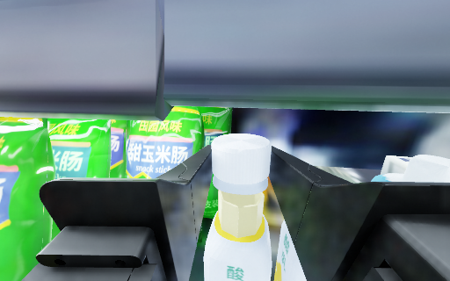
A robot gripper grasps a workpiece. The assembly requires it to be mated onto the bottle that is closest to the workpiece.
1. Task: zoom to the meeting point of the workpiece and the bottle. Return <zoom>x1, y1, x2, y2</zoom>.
<zoom>170, 130, 300, 260</zoom>
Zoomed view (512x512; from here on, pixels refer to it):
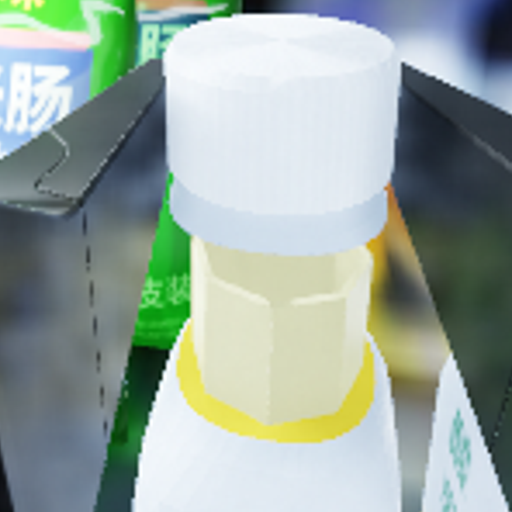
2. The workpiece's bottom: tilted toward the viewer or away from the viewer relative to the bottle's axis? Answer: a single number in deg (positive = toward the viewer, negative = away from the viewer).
0.4
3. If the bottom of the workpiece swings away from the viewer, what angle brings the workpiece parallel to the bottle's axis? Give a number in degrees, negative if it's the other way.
0.4
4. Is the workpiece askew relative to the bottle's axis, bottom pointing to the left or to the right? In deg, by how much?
Right, 0.8°
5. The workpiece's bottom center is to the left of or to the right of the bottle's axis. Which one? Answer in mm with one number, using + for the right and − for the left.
-0.9
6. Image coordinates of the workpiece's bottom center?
[277, 189]
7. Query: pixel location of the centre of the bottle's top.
[280, 246]
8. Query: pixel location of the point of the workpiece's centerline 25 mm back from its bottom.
[280, 48]
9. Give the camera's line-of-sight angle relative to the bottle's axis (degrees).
55.0°
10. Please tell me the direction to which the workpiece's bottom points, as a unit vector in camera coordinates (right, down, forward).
[0.00, 0.96, 0.28]
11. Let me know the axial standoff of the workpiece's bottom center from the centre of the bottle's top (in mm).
11.0 mm
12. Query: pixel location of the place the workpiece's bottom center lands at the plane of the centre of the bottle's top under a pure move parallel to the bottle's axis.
[275, 245]
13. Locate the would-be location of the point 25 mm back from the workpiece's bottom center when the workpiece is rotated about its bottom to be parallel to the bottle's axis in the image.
[283, 49]
